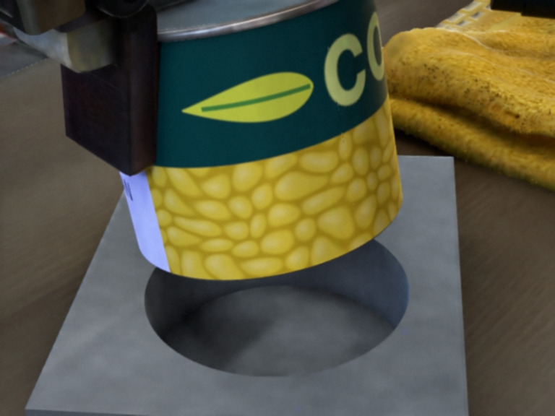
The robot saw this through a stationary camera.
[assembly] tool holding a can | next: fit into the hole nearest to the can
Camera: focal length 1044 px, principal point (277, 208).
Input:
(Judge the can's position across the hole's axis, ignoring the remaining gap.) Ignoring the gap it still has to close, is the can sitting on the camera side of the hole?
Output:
Yes

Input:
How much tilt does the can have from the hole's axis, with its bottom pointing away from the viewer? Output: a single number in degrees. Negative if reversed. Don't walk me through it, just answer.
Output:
-8

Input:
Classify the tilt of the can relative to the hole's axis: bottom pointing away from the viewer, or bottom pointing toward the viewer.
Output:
Toward

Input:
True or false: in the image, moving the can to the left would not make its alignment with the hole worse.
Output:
False

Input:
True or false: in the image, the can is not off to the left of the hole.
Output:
False

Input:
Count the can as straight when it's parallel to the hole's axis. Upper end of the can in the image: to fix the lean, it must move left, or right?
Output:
right

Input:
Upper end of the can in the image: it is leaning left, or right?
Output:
left
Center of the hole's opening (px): (276, 288)
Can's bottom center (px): (269, 214)
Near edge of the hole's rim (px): (280, 376)
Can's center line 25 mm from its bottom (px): (250, 118)
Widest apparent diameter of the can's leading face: 268 px
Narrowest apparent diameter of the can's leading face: 112 px
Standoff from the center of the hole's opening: 25 mm
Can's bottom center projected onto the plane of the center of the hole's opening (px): (273, 298)
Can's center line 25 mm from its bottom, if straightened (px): (265, 122)
